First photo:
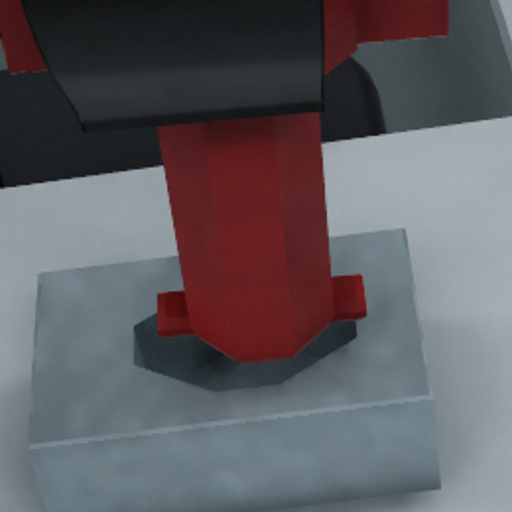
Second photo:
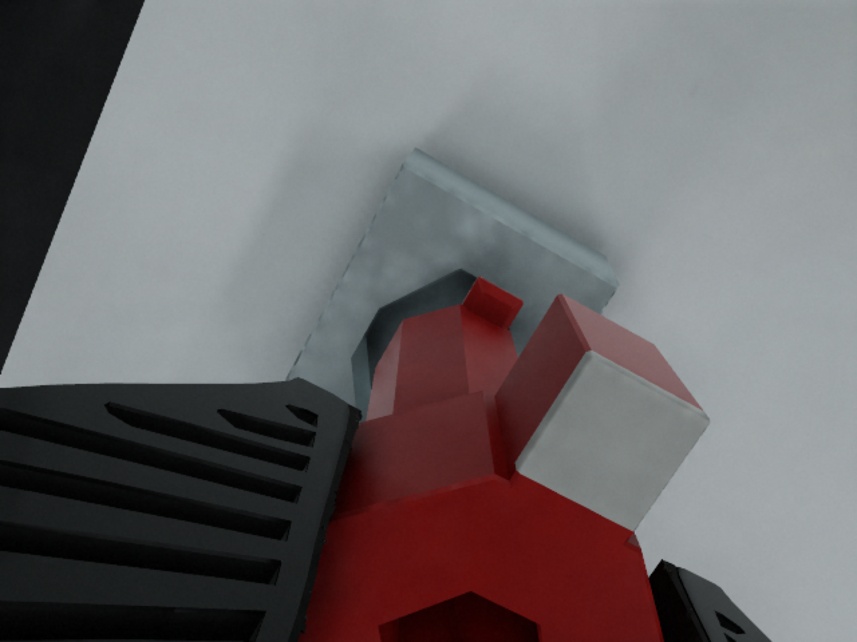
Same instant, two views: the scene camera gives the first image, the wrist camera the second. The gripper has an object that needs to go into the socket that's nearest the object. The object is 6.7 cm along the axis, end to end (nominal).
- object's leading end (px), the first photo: (262, 315)
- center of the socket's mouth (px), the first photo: (244, 331)
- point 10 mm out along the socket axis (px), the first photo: (234, 280)
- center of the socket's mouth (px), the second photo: (431, 369)
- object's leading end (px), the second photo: (450, 368)
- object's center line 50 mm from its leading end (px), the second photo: (459, 549)
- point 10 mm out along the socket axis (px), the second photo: (425, 394)
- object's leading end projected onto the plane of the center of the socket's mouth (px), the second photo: (451, 359)
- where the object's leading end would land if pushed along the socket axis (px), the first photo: (266, 337)
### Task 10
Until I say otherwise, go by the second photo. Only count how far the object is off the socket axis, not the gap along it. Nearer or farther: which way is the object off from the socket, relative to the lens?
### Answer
Nearer
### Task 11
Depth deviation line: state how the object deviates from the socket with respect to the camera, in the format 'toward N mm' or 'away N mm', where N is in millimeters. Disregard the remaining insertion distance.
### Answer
toward 2.4 mm
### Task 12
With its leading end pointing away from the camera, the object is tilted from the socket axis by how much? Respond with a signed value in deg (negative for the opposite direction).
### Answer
1
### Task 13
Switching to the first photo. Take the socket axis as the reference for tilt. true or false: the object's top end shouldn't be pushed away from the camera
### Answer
false
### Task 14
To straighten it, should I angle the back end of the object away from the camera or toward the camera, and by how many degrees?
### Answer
Away from the camera, 4 degrees
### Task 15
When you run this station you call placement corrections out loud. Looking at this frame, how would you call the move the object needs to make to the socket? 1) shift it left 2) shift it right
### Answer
1
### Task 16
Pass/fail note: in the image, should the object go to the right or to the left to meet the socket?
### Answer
To the left
